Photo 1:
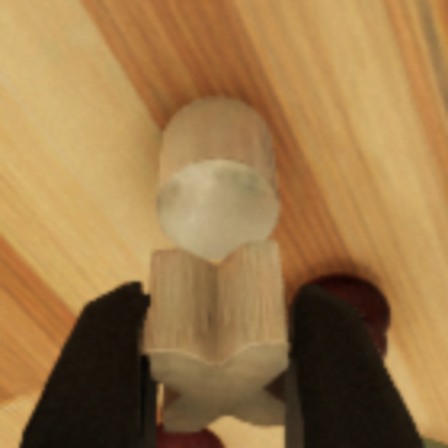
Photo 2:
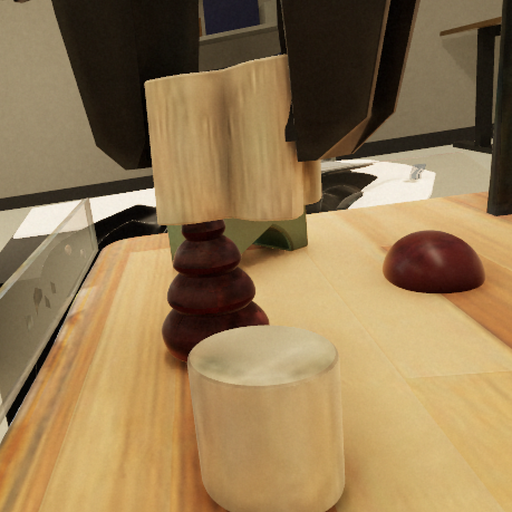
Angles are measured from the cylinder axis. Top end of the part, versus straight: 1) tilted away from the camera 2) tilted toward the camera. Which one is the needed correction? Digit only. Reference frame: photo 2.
2
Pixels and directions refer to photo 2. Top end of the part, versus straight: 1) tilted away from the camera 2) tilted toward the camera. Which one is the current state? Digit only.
1
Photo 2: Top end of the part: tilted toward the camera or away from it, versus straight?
Away
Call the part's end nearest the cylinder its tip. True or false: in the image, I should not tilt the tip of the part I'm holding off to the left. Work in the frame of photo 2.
True
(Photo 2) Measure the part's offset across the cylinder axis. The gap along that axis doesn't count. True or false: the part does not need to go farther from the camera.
False
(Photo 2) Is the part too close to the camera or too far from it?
Too close
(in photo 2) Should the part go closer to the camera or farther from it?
Farther
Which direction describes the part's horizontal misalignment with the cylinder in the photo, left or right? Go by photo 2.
Left
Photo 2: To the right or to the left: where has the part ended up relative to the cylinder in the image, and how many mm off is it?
To the left, 0.9 mm
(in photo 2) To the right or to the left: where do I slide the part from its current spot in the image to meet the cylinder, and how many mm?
To the right, 0.9 mm
